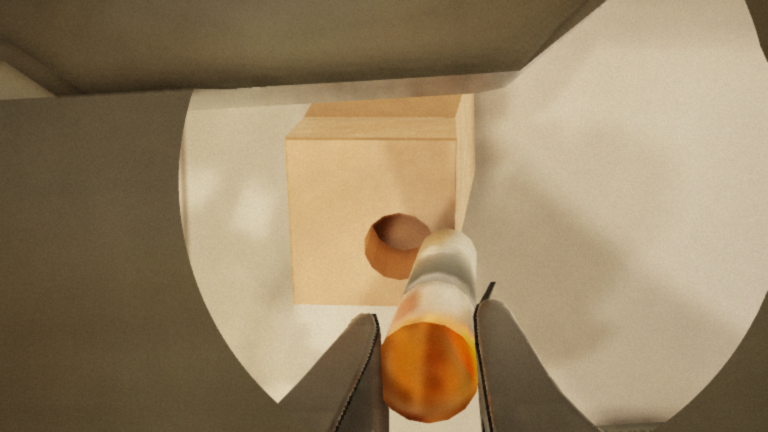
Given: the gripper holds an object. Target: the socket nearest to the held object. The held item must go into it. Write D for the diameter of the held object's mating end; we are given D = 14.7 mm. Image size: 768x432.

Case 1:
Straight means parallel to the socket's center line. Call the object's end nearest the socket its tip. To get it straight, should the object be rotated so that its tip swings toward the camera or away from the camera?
Toward the camera

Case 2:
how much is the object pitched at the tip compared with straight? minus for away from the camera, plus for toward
-8°

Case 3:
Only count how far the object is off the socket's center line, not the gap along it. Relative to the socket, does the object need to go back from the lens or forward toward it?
Forward toward the lens, 1.1 mm.

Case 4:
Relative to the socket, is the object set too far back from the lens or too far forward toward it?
Too far back from the lens, 1.1 mm.
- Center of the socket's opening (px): [399, 247]
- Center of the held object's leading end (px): [447, 256]
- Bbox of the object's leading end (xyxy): [419, 227, 476, 284]
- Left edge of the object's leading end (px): [418, 253]
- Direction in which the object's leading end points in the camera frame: [0.12, -0.17, 0.98]
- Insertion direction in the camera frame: [0.08, -0.31, 0.95]
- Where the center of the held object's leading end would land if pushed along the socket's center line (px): [447, 254]
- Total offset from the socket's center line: 12.3 mm
